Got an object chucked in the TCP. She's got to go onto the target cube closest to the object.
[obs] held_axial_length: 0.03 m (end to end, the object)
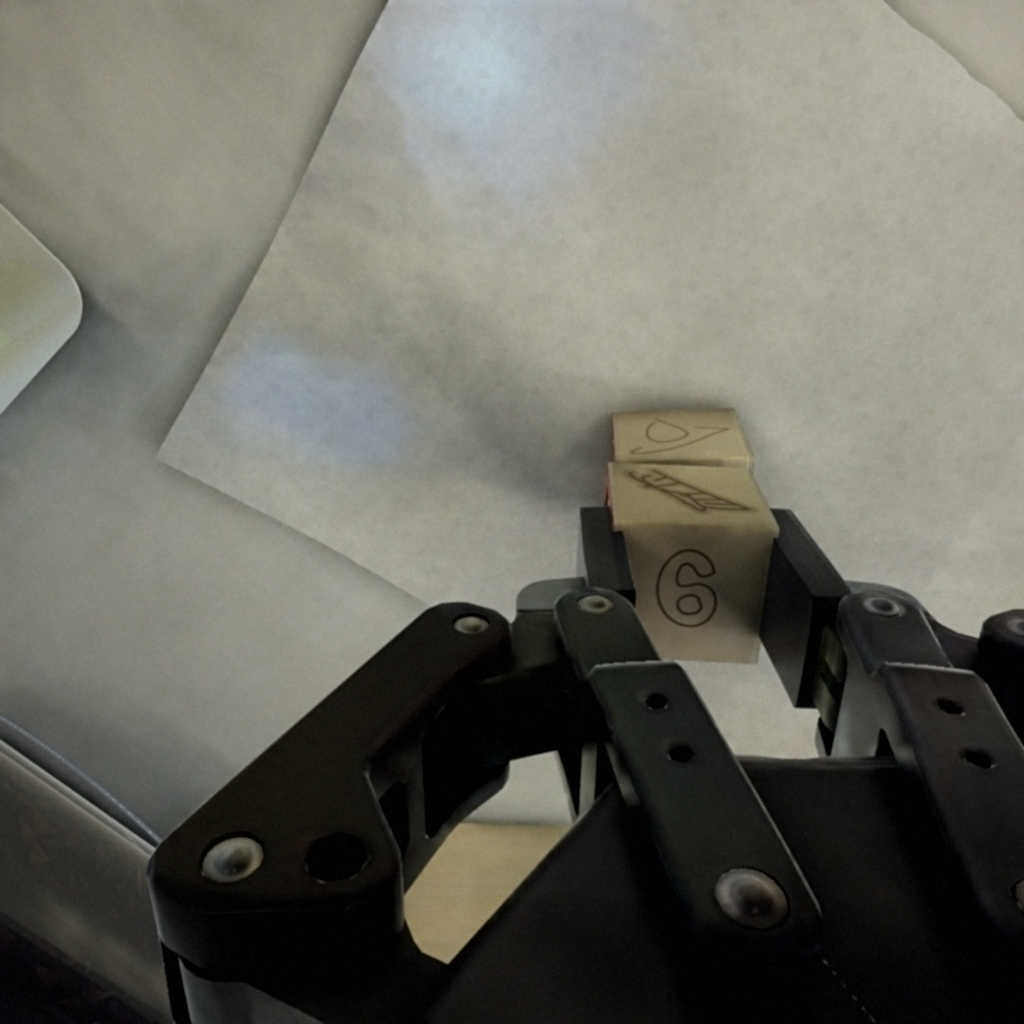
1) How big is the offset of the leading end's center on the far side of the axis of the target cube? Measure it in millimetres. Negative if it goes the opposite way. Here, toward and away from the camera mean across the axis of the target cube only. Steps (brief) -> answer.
Leading end at x=670, y=527, target cube at x=682, y=519
Gap along the axis ≈ 5.6 mm
Pushed straight on, it lands at x=668, y=514
Its miss has a component of 6.6 px towards the camera
Scale that way ≈ 3.89 px/mm
Offset = 6.6 / 3.89 = 1.7 mm
Answer: -1.7
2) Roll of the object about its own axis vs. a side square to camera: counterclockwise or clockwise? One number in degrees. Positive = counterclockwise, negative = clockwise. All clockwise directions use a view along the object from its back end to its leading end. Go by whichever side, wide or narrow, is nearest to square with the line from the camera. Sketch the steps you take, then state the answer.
Across its leading end, its midline runs from x=602, y=524 to x=739, y=530
Square to the camera, that would run from x=604, y=542 to x=738, y=511
So it's rolled about 18° clockwise
Answer: -18
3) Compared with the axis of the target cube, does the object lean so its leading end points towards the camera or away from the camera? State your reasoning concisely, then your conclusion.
If it were straight, the object would be seen about 30° from end-on
It's seen about 27° from end-on
Its back end leans 30 - 27 = 3° towards the camera, so its leading end points away from the camera
Answer: Away
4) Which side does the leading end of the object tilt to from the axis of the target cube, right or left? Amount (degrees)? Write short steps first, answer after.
Leading end at x=670, y=527
20 mm back along its center line: x=681, y=571
If it were straight, that would be at x=679, y=576
The difference has a component of 3.0 px right
At about 5.15 px/mm, that's 3.0 / 5.15 = 0.6 mm
Its back end leans asin(0.6 / 20) = 2° that way, so its leading end points left
Answer: 2 degrees left
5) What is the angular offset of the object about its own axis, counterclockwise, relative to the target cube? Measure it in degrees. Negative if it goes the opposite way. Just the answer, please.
-5
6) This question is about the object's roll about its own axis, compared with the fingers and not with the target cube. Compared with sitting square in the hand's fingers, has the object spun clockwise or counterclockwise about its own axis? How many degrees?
1 degree clockwise
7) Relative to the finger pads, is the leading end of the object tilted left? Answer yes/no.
No
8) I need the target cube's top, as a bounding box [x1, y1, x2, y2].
[614, 456, 754, 575]
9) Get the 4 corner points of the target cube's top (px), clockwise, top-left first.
x=614, y=460, x=754, y=456, x=746, y=573, x=616, y=575
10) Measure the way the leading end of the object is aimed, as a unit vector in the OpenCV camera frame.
[0.06, -0.42, 0.91]
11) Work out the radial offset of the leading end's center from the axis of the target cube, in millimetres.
3.3
